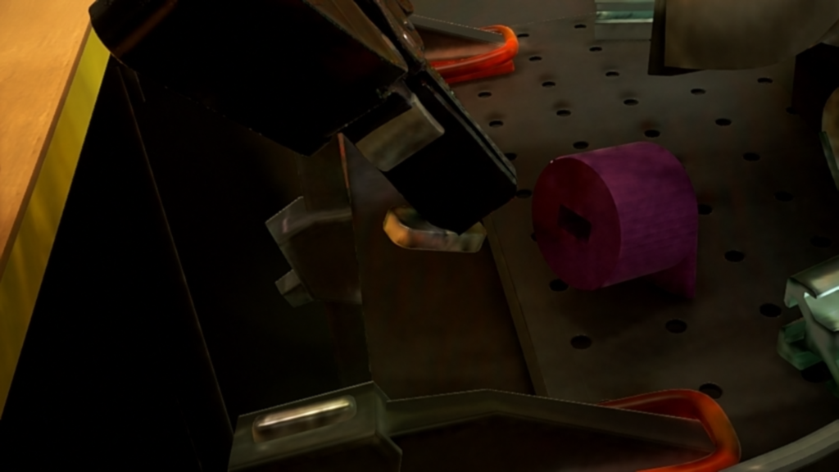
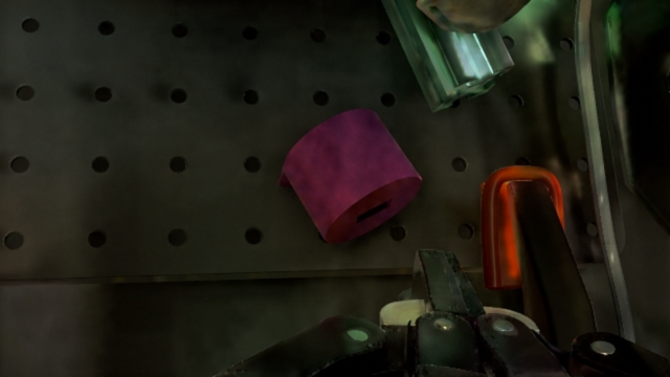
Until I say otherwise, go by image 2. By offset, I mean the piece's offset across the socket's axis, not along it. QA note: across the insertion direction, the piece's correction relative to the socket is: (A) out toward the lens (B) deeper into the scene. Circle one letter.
B
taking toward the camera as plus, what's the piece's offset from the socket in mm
+2.3 mm
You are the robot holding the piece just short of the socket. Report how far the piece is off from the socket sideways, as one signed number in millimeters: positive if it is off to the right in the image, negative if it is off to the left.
-4.7 mm
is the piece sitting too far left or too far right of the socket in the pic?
too far left
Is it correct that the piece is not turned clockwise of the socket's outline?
No
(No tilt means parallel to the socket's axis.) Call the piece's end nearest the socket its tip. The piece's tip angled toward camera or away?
away
